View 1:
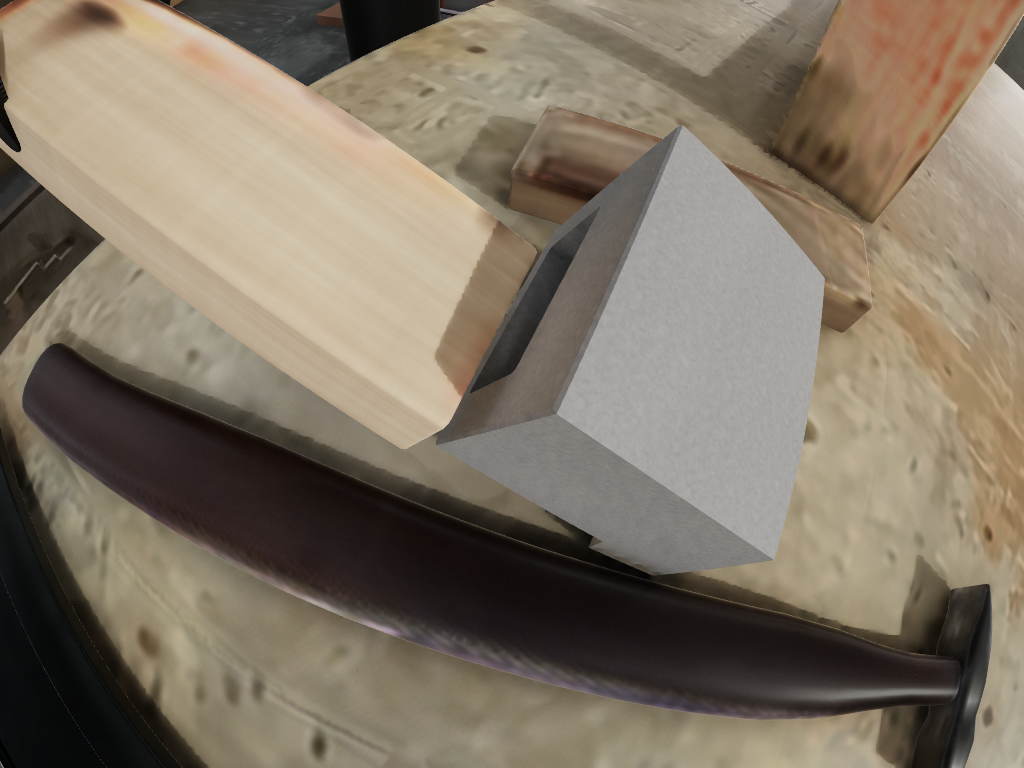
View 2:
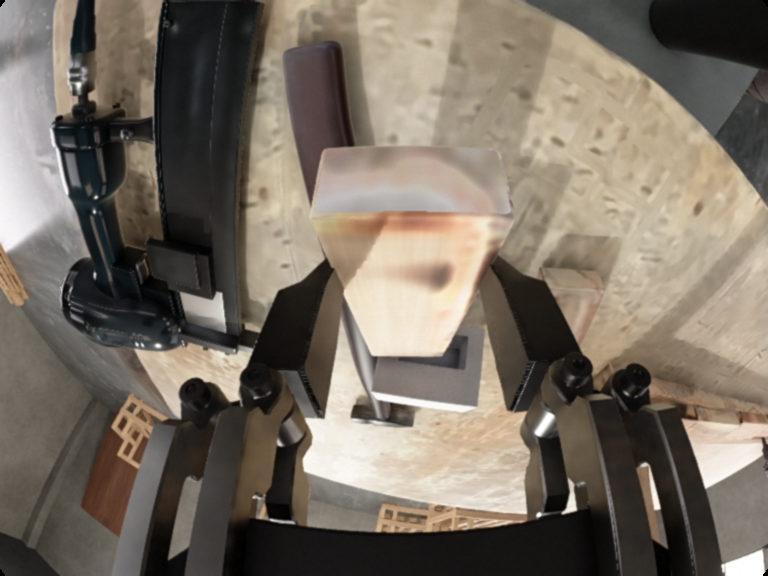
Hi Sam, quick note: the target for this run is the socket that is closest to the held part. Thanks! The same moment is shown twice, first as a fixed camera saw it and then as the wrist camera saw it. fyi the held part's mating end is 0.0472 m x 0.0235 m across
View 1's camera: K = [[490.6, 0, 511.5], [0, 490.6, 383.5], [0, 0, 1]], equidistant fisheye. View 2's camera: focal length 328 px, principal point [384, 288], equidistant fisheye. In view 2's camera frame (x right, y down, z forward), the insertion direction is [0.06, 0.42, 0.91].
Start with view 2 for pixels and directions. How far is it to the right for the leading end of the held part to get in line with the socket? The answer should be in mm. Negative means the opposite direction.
18.4

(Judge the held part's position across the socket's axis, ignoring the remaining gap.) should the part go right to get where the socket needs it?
yes

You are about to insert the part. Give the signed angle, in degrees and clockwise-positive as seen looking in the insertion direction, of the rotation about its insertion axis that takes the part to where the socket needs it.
+9°

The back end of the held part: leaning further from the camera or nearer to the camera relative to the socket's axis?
nearer

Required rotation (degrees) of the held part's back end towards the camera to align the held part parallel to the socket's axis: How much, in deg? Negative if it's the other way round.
-2

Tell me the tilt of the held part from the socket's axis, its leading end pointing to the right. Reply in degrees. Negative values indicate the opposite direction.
0

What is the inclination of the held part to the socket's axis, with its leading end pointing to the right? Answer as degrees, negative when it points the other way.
0

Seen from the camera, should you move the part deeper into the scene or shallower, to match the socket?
Shallower

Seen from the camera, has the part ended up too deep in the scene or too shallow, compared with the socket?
Too deep

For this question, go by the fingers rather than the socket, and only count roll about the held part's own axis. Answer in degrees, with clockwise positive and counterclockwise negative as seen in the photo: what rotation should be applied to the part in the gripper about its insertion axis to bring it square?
-2°

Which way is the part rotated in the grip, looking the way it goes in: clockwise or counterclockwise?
clockwise
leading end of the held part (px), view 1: [473, 348]
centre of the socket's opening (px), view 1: [536, 297]
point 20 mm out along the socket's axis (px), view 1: [463, 245]
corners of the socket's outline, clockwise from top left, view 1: [551, 247], [601, 204], [513, 372], [468, 394]
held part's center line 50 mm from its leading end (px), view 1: [279, 211]
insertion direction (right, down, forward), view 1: [0.80, 0.54, 0.27]
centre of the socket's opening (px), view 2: [432, 348]
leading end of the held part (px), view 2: [407, 339]
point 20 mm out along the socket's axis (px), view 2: [435, 340]
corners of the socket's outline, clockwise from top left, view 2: [401, 326], [468, 336], [465, 370], [395, 360]
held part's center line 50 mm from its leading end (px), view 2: [408, 317]
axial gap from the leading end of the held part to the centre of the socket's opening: 6.2 mm
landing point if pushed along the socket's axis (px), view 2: [407, 342]
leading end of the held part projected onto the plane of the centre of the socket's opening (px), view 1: [497, 364]

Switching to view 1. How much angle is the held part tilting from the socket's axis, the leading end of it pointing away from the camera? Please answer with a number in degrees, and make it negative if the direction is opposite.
2
